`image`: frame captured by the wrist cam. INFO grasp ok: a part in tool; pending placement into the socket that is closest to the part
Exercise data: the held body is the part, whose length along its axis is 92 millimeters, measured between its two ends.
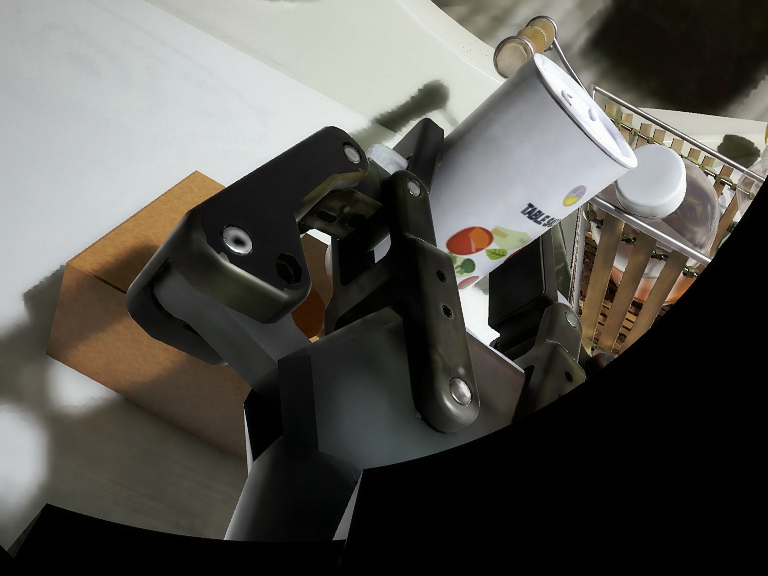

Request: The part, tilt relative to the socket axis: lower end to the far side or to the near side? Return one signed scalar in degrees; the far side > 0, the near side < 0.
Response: +2
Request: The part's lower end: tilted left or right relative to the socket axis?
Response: left
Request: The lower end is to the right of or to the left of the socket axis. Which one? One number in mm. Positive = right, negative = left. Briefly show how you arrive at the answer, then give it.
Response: Lower end at [371, 287], socket at [272, 298]
Gap along the axis ≈ 23.3 mm
Pushed straight in, it lands at [344, 331]
Its miss has a component of 79.3 px right
Scale that way ≈ 2.72 px/mm
Offset = 79.3 / 2.72 = 29.2 mm
Final answer: +29.2
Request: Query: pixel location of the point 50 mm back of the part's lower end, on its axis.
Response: [475, 198]
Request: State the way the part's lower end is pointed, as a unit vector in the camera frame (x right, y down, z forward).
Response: [-0.65, 0.55, 0.53]
